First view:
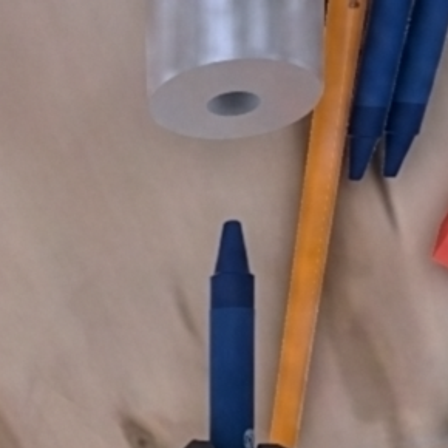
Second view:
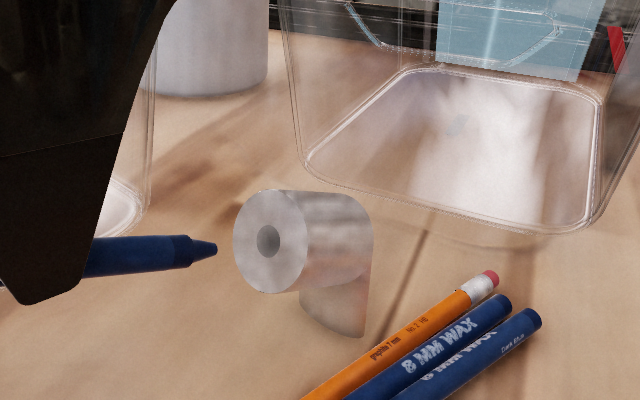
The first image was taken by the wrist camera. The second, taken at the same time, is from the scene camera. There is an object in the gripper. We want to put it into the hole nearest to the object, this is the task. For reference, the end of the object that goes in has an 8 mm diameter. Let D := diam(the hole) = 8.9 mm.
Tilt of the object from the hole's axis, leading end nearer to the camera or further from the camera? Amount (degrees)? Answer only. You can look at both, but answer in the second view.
Nearer, 1 degree

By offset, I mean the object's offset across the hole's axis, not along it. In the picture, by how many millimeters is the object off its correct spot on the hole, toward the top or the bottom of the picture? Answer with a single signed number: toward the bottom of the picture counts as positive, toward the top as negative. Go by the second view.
+1.4 mm

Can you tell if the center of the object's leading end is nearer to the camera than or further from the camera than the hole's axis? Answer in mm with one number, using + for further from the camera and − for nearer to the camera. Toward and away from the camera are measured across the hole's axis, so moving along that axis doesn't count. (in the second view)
0.9
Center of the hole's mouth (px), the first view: (233, 104)
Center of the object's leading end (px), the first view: (232, 221)
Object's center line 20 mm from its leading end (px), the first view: (231, 338)
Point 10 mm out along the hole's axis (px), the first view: (233, 167)
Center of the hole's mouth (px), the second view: (268, 241)
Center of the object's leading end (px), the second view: (214, 249)
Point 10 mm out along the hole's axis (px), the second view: (241, 242)
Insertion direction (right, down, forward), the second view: [0.62, 0.03, 0.78]
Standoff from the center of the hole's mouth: 18.4 mm
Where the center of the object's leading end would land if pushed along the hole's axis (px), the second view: (265, 246)
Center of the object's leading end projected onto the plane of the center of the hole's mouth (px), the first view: (231, 108)

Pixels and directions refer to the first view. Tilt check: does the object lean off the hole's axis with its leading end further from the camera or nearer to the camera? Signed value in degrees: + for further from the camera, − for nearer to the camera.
-1

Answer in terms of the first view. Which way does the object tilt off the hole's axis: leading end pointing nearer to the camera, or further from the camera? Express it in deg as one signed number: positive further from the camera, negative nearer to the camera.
-1
